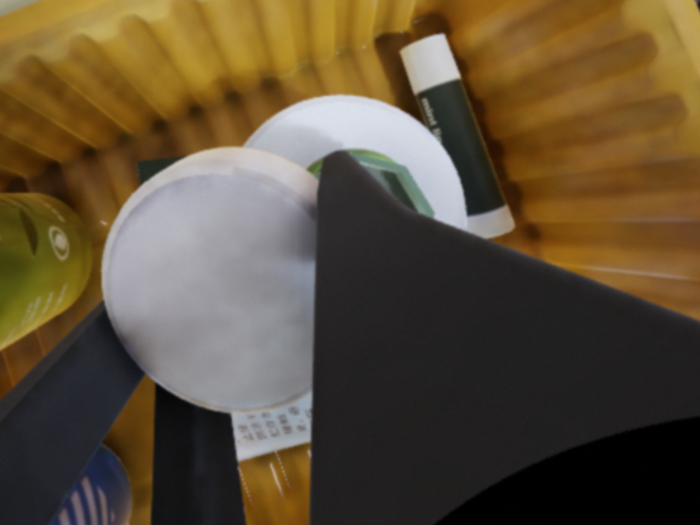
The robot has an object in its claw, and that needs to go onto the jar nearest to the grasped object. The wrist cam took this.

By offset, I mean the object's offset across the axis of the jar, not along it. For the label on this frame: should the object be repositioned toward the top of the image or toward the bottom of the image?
Top
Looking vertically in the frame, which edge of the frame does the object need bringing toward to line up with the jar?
The top edge
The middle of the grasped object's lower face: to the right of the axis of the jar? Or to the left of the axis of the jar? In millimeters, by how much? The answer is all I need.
Left, 21 mm
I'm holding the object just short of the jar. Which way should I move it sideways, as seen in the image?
Right.
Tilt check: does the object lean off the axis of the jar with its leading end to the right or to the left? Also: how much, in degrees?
Right, 7.8 degrees
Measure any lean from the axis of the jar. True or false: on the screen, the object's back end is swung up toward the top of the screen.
False
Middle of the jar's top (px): [364, 222]
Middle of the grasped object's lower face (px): [240, 262]
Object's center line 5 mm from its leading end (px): [230, 278]
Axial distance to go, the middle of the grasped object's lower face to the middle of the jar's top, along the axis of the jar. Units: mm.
Unclear when looking along the axis: roughly 23 to 34 mm. A side view would help.
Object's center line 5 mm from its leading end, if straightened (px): [235, 269]
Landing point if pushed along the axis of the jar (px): [256, 238]
